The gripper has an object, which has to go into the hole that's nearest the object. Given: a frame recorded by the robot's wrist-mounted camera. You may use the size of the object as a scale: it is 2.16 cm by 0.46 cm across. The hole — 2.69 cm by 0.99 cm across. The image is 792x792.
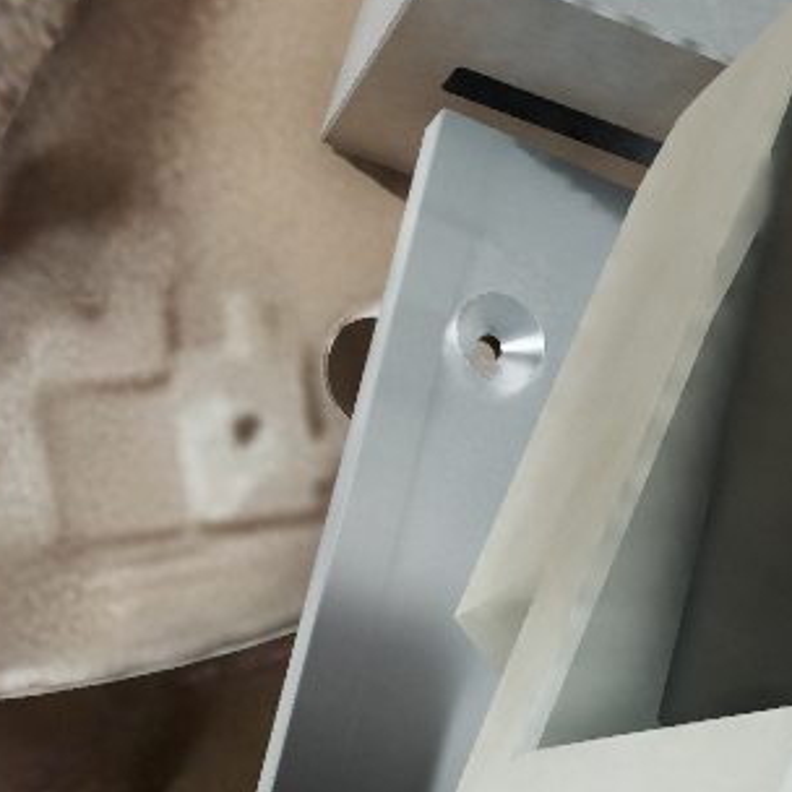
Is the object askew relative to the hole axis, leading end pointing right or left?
Left
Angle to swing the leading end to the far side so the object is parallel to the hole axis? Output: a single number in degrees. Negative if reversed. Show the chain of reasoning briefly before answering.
If it were straight, the object would be seen about 75° from end-on
It's seen about 58° from end-on
Its back end leans 75 - 58 = 17° to the near side, so its leading end points to the far side
Answer: -17
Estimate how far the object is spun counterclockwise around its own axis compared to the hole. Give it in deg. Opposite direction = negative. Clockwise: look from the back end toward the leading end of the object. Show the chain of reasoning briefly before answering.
Across its leading end, its midline runs from (434, 114) to (630, 200)
Matched to the hole, that would run from (429, 121) to (635, 194)
So it's rolled about 7° clockwise
Answer: -7
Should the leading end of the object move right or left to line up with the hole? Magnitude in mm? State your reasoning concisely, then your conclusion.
Leading end at (534, 158), hole at (577, 125)
Gap along the axis ≈ 4.5 mm
Pushed straight in, it lands at (547, 115)
Its miss has a component of 31.7 px left
Scale that way ≈ 10.23 px/mm
Offset = 31.7 / 10.23 = 3.1 mm
Answer: 3.1 mm right
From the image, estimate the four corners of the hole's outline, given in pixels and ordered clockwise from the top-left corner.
(458, 65), (718, 163), (687, 182), (439, 88)
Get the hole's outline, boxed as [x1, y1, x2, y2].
[439, 65, 718, 182]
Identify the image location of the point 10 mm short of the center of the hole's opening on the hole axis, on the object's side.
(547, 222)
